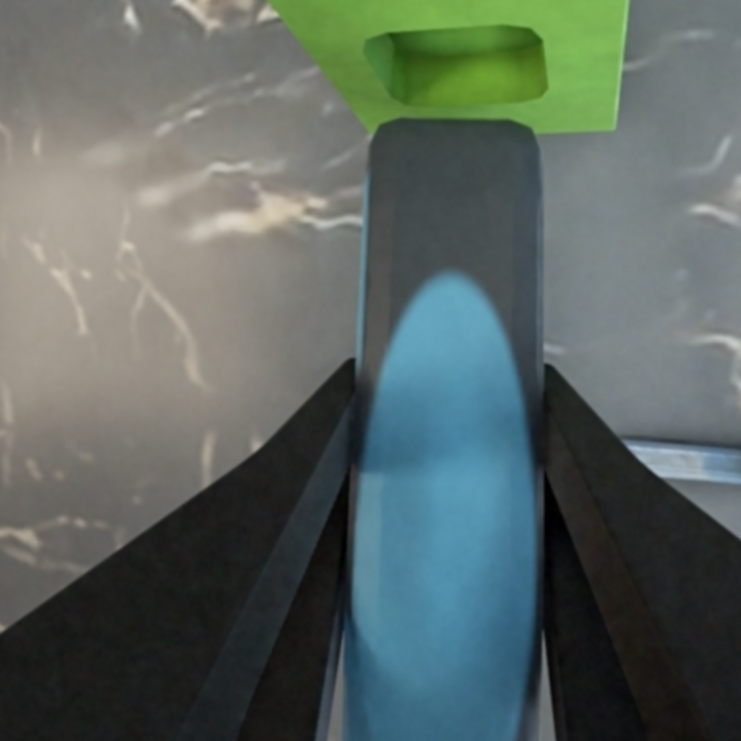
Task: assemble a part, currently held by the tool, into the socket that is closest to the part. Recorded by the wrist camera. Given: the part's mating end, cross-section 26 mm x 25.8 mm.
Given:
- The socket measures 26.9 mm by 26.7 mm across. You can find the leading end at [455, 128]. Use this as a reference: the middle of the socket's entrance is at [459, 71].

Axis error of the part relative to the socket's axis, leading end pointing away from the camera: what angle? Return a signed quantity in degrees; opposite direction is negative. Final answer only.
-8
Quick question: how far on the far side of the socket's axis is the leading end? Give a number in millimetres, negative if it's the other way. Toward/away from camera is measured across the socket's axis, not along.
4.1
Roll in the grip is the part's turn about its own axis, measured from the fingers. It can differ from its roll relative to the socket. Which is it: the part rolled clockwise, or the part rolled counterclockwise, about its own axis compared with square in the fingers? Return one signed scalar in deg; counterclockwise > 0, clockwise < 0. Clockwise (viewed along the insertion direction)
1
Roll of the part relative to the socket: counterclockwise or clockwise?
Clockwise
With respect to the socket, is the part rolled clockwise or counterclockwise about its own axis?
Clockwise
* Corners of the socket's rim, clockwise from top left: [352, 34], [541, 21], [550, 101], [397, 108]
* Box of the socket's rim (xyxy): [352, 21, 550, 108]
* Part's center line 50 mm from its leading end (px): [447, 461]
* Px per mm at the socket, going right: 6.3
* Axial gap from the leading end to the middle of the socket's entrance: 8.2 mm
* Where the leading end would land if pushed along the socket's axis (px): [456, 82]
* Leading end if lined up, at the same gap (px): [458, 119]
